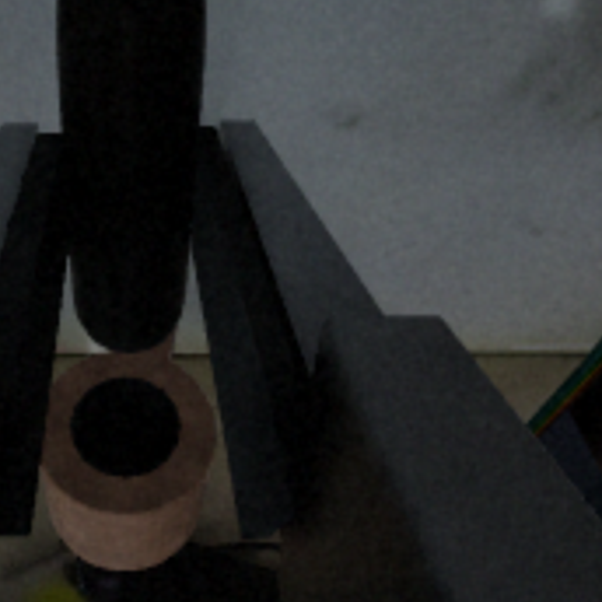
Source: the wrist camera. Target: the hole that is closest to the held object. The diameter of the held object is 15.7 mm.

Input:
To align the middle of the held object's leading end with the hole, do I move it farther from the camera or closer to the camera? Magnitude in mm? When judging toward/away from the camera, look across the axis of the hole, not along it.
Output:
6.7 mm farther
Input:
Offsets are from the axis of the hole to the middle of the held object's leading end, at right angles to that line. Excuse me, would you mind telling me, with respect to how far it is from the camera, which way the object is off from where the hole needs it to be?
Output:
Too near the camera
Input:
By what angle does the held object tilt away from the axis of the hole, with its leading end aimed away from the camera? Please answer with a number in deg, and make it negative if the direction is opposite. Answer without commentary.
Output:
2
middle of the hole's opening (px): (125, 424)
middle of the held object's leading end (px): (128, 320)
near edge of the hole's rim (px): (125, 473)
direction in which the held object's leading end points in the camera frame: [-0.01, 0.66, 0.75]
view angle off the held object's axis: 35°
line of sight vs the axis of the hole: 28°
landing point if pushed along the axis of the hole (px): (127, 455)
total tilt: 2°
